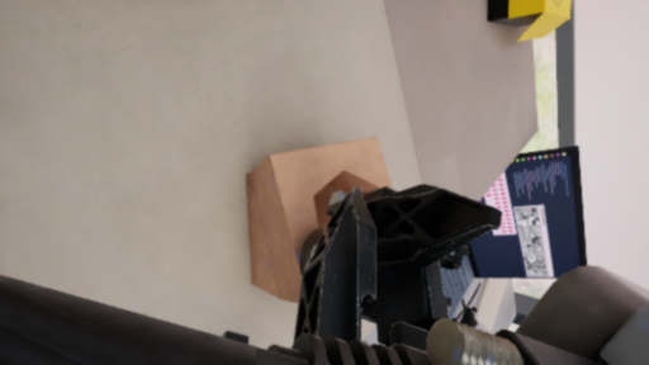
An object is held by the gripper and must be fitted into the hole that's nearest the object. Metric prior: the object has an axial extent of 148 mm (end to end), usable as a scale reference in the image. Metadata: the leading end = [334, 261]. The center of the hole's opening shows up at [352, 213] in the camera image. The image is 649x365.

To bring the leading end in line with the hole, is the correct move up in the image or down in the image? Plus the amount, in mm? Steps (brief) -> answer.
Leading end at [334, 261], hole at [352, 213]
Gap along the axis ≈ 2.8 mm
Pushed straight in, it lands at [332, 261]
Its miss has a component of 44.4 px down in the image
Scale that way ≈ 1.51 px/mm
Offset = 44.4 / 1.51 = 29.4 mm
Answer: 29.4 mm up
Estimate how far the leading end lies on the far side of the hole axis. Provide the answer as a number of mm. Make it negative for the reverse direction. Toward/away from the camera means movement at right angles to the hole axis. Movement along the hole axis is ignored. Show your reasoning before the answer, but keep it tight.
Leading end at [334, 261], hole at [352, 213]
Gap along the axis ≈ 2.8 mm
Pushed straight in, it lands at [332, 261]
Its miss has a component of 27.8 px closer to the camera
Scale that way ≈ 1.32 px/mm
Offset = 27.8 / 1.32 = 21.1 mm
Answer: -21.1
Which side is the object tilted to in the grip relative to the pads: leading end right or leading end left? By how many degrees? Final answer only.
0°
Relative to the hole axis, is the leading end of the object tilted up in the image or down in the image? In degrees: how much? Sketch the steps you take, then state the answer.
Leading end at [334, 261]
50 mm back along its center line: [375, 258]
If it were straight, that would be at [375, 259]
The difference has a component of 1.4 px up in the image
At about 1.93 px/mm, that's 1.4 / 1.93 = 0.7 mm
Its rear end leans asin(0.7 / 50) = 1° that way, so its leading end points down in the image
Answer: 1° down
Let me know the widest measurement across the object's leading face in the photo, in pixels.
77
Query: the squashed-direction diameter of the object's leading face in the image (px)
67
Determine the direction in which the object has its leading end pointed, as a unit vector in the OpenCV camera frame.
[-0.42, 0.22, 0.88]
